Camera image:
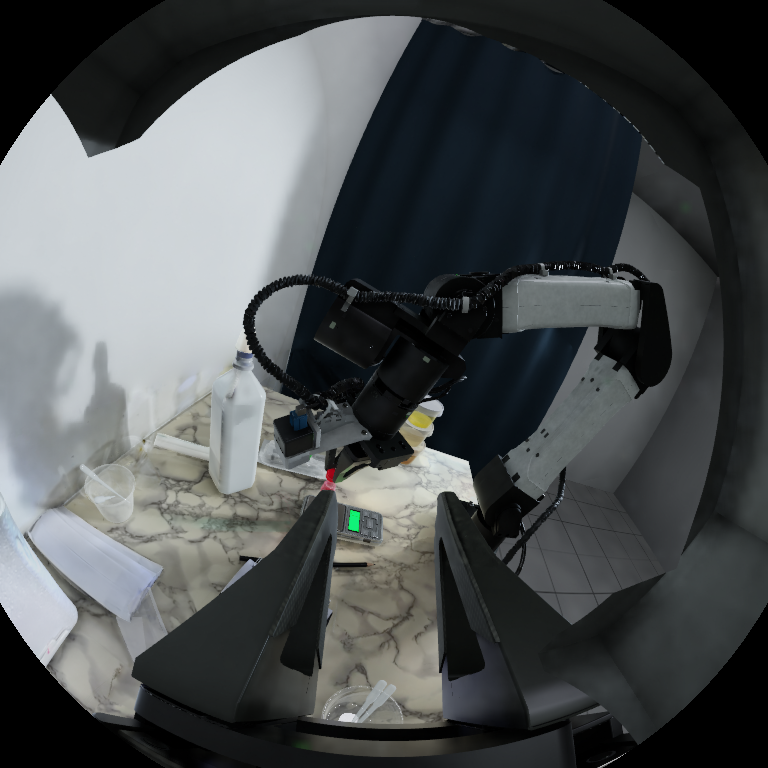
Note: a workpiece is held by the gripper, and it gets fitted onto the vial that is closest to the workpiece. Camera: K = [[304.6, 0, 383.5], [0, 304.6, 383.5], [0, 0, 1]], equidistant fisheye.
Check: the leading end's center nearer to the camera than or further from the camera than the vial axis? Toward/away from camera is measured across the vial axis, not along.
further
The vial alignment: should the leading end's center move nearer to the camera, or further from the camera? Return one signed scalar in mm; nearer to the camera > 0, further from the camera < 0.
9
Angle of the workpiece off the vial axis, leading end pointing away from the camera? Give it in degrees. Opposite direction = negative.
9
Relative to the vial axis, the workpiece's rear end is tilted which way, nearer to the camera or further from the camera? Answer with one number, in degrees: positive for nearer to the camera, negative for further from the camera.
9
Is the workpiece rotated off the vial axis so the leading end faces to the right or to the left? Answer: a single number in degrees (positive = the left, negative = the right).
9
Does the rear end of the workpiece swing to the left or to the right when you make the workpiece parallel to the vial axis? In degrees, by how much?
left, 9°
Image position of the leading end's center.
[331, 477]
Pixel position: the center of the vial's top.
[329, 484]
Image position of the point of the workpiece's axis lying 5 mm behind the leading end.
[332, 475]
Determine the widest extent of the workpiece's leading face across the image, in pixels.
12 px
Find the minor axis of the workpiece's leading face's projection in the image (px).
9 px
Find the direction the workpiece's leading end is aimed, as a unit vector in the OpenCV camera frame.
[-0.46, 0.75, 0.48]
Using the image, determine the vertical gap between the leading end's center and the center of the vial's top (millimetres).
4 mm
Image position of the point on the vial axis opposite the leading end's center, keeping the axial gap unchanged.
[330, 482]
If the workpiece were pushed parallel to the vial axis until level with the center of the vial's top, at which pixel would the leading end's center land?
[330, 479]
